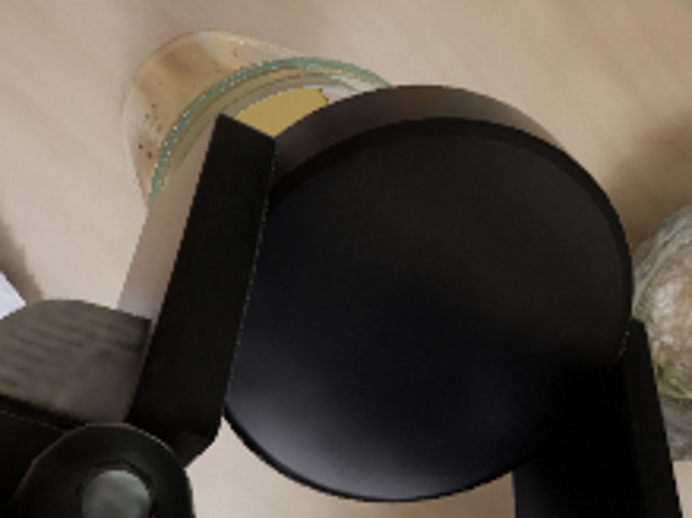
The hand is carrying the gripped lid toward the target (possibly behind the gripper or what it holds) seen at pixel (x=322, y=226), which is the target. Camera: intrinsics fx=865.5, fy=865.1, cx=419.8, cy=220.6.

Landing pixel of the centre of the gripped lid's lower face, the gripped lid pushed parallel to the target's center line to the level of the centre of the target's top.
[348, 228]
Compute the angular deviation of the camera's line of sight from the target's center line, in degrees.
22 deg
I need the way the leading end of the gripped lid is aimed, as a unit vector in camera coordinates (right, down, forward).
[-0.22, -0.41, 0.89]
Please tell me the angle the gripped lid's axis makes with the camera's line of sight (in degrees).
31 deg
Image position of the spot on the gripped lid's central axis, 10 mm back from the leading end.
[425, 321]
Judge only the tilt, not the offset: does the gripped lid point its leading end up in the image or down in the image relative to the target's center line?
Up
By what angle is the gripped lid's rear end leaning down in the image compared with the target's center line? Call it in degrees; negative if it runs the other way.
+9
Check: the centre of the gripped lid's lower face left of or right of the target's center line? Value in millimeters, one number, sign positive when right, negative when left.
+4.1
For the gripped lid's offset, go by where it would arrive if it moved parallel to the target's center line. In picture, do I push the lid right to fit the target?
No
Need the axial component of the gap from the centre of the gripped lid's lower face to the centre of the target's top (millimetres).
25.4 mm
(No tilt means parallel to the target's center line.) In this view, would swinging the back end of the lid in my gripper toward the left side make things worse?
Yes
